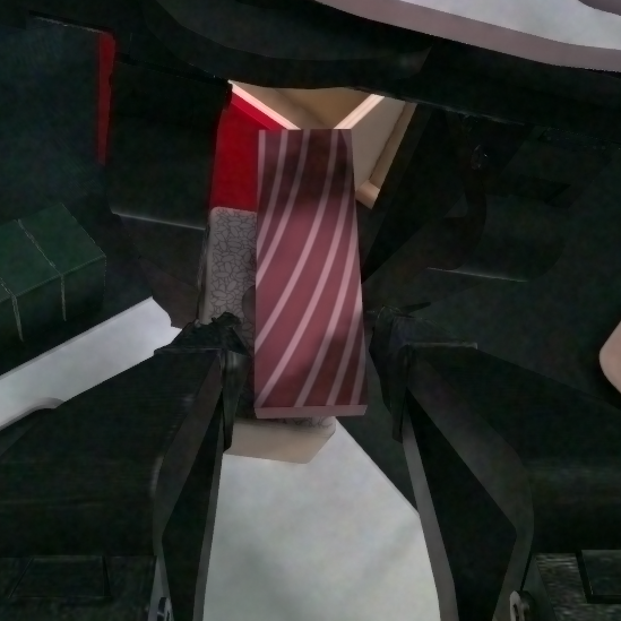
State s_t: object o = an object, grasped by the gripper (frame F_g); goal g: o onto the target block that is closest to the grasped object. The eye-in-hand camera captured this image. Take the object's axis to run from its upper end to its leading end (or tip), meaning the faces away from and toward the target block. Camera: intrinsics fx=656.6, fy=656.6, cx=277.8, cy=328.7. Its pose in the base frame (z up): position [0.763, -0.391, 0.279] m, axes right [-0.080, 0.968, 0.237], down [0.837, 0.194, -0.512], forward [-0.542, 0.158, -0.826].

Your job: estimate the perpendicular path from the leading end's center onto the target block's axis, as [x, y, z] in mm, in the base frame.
[-0.7, -5.7, 0.0]
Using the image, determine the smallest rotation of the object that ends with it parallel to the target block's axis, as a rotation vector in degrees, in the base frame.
[-15, -10, 0]
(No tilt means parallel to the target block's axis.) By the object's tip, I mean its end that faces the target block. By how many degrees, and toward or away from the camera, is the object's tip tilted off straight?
13 degrees, away from the camera.
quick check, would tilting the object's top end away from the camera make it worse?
no
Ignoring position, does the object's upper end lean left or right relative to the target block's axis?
left
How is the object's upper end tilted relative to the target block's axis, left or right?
left
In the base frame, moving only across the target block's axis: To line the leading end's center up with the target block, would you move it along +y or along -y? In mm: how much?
6 mm -y
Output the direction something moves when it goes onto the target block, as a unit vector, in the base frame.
[0.00, 0.00, -1.00]
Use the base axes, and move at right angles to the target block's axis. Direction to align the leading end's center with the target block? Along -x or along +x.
-x
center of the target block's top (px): (271, 303)
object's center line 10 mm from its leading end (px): (308, 254)
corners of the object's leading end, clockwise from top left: (261, 154), (350, 152), (364, 417), (256, 418)
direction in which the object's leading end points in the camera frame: [0.04, 0.40, 0.92]
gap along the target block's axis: 17 mm
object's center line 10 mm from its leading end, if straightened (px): (319, 249)
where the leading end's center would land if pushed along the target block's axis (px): (291, 309)
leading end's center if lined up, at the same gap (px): (286, 267)
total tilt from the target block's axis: 18°
